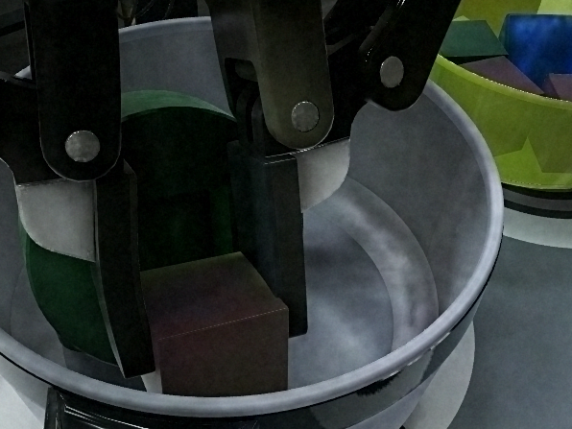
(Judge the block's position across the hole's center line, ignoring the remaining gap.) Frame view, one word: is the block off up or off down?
down
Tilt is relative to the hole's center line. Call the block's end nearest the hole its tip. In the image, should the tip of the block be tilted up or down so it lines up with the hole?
down
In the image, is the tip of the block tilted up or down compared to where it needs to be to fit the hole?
up
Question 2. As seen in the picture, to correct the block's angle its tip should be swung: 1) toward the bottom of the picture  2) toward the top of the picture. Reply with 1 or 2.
1
